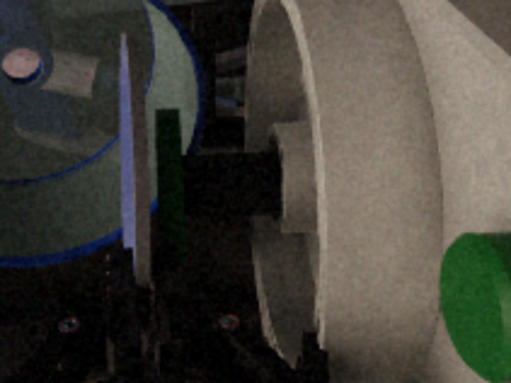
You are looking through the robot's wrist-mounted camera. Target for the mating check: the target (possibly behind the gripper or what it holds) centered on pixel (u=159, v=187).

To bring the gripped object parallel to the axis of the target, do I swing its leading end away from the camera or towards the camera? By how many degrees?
towards, 7°
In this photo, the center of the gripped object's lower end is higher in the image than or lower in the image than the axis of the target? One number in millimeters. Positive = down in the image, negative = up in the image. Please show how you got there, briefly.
Leading end at [137, 189], target at [159, 187]
Gap along the axis ≈ 7.8 mm
Pushed straight on, it lands at [159, 188]
Its miss has a component of 1.3 px down in the image
Scale that way ≈ 2.88 px/mm
Offset = 1.3 / 2.88 = 0.5 mm
Answer: 0.5
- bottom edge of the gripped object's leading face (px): [142, 349]
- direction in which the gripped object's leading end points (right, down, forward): [1.00, -0.03, 0.01]
